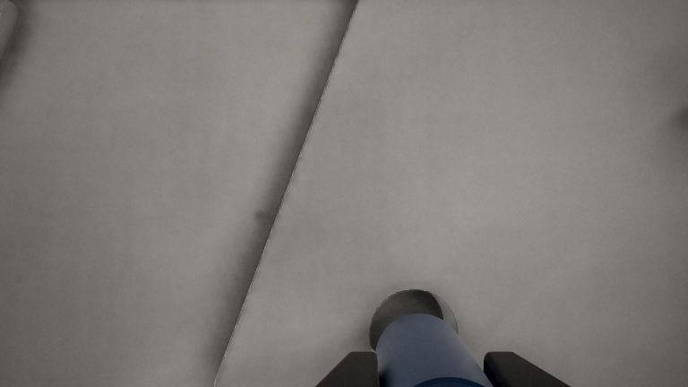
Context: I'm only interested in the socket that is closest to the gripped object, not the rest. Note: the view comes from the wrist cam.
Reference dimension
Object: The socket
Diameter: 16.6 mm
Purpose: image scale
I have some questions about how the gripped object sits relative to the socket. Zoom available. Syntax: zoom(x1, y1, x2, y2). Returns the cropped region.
zoom(320, 207, 500, 387)
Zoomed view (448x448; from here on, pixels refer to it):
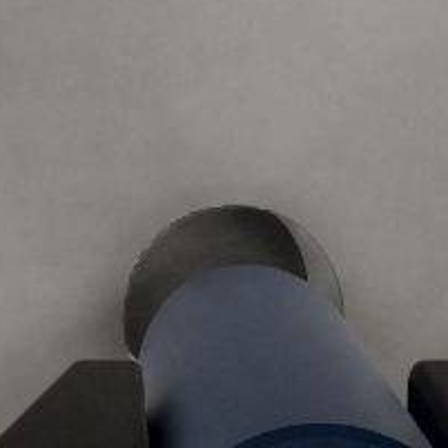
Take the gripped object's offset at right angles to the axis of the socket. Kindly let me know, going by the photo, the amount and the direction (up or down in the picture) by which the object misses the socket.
Down, 3.4 mm
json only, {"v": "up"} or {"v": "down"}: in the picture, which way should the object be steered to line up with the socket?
{"v": "up"}
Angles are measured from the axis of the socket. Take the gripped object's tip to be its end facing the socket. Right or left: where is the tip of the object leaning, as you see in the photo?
right
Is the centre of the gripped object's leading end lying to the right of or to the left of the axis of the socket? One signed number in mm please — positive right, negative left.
0.3
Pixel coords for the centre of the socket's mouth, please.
[233, 316]
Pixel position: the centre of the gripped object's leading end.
[248, 373]
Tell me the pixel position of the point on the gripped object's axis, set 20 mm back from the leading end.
[270, 439]
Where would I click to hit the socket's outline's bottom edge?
[234, 428]
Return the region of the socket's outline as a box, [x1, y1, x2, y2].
[124, 205, 342, 427]
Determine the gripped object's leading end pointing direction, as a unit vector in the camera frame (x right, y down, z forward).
[0.04, 0.03, 1.00]
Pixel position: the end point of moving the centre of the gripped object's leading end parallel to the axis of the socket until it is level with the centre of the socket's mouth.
[237, 361]
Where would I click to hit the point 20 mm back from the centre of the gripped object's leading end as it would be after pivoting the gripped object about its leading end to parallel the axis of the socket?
[299, 435]
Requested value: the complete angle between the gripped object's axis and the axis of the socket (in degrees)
5°
